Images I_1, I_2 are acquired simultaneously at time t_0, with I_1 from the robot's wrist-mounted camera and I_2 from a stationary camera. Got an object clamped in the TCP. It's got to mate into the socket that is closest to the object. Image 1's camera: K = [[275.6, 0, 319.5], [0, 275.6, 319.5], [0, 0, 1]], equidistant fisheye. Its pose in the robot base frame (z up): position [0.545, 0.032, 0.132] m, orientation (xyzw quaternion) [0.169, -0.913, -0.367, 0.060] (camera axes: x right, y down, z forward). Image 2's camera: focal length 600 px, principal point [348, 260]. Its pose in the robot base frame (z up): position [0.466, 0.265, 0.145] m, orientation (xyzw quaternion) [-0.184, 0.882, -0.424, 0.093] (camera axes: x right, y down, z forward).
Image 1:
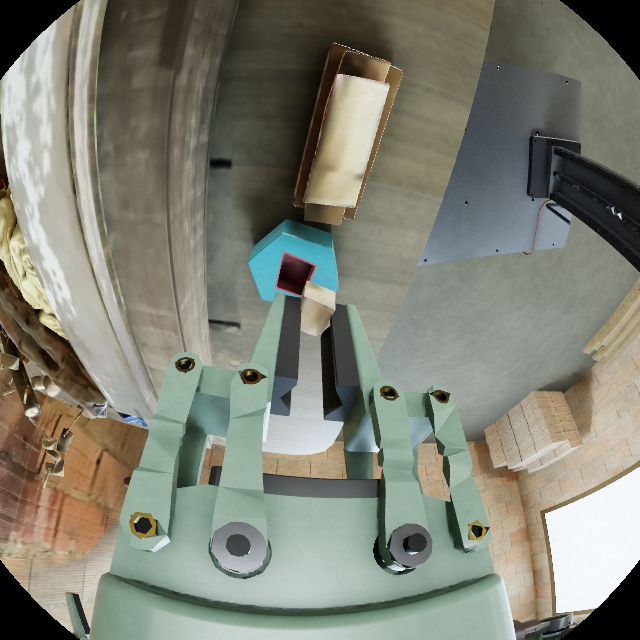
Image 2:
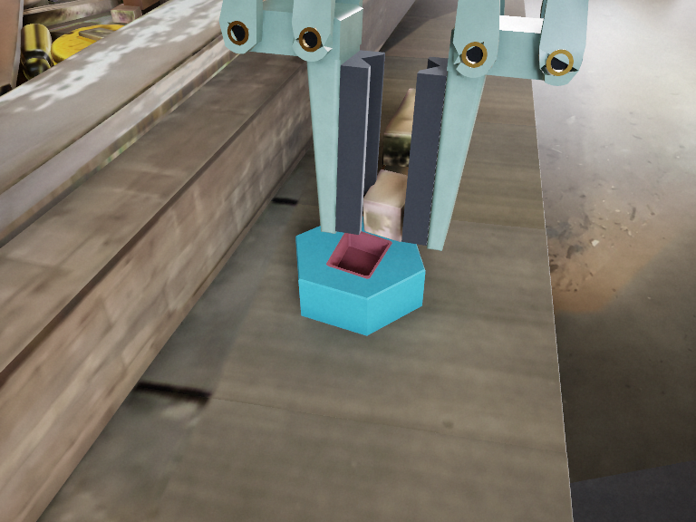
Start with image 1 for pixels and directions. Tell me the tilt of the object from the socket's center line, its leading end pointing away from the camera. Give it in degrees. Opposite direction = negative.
-2
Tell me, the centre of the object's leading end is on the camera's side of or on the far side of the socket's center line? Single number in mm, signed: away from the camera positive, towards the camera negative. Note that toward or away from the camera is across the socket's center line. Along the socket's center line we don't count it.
2
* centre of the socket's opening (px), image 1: [293, 275]
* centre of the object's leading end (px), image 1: [314, 300]
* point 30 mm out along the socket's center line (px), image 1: [287, 315]
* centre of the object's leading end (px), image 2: [390, 219]
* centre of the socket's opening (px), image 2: [358, 251]
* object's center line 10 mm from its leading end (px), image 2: [391, 194]
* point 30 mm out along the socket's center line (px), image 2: [358, 177]
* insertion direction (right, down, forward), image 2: [0.01, 0.78, 0.62]
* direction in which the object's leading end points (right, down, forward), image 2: [0.01, 0.76, 0.65]
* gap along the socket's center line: 16 mm
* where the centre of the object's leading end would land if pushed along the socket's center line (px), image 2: [388, 258]
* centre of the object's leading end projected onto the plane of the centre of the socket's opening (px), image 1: [315, 280]
